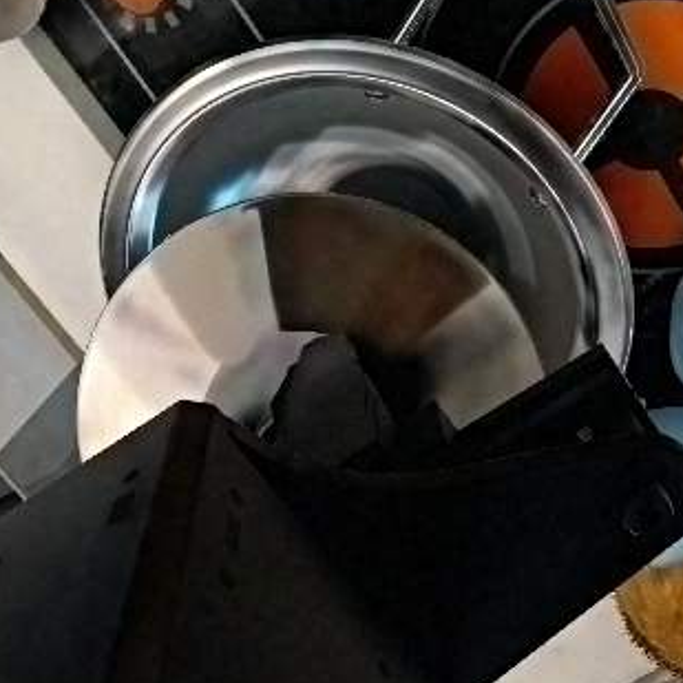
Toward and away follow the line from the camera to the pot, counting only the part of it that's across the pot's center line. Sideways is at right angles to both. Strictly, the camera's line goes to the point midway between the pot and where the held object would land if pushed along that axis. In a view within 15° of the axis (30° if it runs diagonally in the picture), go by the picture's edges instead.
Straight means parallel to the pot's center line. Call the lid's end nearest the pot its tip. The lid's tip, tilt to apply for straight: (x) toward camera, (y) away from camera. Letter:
x
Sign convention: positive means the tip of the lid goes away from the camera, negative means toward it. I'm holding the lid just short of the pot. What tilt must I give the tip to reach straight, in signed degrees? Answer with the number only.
-23
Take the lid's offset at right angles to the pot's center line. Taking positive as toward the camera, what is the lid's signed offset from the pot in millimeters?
-10.5 mm
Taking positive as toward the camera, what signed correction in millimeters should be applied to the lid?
+10.5 mm
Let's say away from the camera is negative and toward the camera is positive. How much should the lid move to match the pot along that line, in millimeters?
+10.5 mm
